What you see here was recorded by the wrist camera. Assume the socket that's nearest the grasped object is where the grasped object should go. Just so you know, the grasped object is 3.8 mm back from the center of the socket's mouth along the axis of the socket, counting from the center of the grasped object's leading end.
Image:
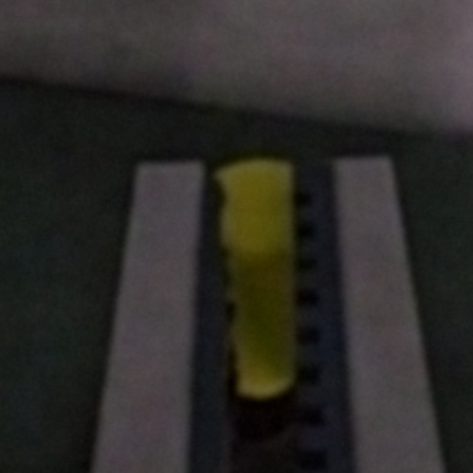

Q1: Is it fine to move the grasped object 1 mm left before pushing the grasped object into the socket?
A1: Not yet. Swing the grasped object's rear end 8 deg right and 2 deg to the near side, pivoting on its leading end. Then make that move, and push it straight in.

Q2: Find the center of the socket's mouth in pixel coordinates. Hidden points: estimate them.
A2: (246, 393)

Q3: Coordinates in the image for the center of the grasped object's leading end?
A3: (257, 373)

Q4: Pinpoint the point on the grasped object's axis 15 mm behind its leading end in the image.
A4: (261, 273)

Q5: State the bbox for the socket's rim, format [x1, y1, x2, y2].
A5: [191, 348, 301, 441]

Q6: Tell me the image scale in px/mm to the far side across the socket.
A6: 7.4

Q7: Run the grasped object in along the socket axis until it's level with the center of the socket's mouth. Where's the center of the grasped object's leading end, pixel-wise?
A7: (252, 393)
